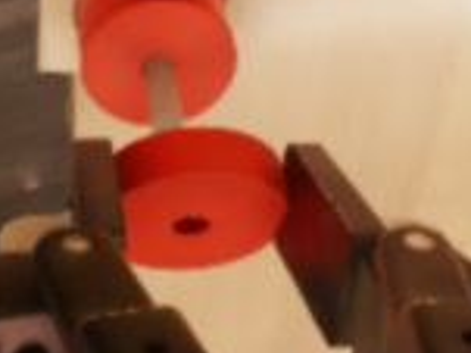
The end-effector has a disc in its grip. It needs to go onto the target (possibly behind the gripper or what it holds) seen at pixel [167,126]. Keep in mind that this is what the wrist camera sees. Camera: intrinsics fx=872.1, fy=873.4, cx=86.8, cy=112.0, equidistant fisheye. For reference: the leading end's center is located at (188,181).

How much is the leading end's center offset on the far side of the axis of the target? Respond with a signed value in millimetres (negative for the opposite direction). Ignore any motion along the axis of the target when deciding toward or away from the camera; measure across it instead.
-3

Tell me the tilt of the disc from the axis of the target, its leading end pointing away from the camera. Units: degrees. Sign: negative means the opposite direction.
-13.4

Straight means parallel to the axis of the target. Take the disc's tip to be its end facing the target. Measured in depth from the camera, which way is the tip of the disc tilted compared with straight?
Toward the camera
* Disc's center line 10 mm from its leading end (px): (193,226)
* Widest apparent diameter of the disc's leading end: 189 px
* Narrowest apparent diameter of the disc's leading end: 101 px
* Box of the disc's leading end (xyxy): [94, 125, 281, 228]
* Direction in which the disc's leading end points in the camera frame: [-0.03, -0.79, 0.61]
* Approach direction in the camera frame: [-0.04, -0.63, 0.78]
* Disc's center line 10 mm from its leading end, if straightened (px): (195,218)
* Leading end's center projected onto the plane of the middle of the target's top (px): (176,114)
